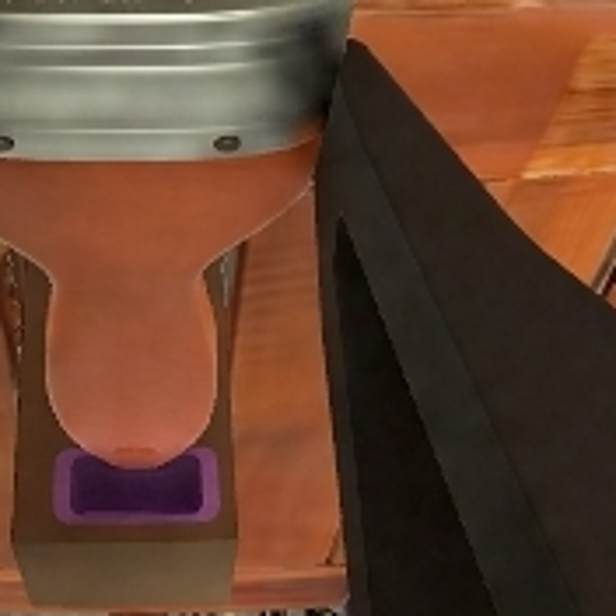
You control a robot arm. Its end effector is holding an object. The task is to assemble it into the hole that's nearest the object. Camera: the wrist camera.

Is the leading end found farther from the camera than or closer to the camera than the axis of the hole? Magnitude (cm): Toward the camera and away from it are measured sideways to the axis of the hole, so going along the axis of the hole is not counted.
farther, 0.43 cm
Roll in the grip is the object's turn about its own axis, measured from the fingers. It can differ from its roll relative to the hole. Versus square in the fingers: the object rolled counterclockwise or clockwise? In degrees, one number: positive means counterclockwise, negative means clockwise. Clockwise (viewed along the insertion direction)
0
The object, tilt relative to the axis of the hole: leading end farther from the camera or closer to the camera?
farther
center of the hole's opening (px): (136, 485)
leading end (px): (137, 448)
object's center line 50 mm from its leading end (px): (131, 353)
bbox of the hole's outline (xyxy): [69, 454, 203, 516]
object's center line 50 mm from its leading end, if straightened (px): (129, 297)
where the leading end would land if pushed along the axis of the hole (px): (138, 462)
